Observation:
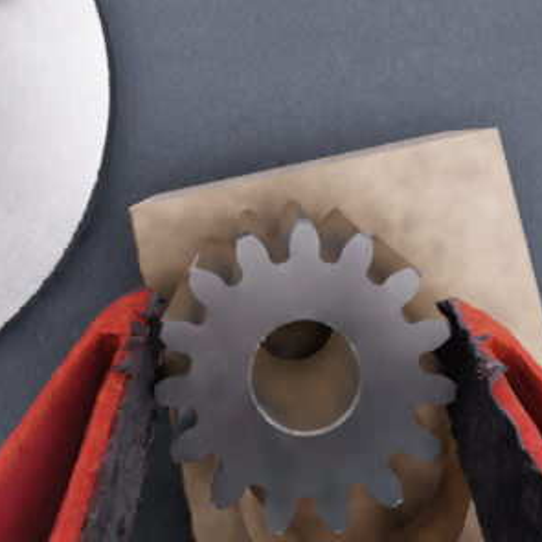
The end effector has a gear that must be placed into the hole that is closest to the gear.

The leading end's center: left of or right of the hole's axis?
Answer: left
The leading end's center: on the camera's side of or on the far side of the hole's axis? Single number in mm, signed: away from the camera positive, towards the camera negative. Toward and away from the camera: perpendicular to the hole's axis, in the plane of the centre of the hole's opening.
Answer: -30.5
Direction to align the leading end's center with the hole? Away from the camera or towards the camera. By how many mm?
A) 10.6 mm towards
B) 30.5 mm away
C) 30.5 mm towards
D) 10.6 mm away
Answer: B
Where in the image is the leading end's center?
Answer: [292, 317]
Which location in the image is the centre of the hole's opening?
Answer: [354, 473]
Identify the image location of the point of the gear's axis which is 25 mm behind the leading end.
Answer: [305, 376]
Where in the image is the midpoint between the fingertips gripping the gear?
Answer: [295, 330]
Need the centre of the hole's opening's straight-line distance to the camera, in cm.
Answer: 12.5 cm
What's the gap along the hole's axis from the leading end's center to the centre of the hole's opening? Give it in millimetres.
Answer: 2.8 mm
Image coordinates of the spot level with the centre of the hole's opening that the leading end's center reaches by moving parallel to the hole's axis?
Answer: [291, 312]
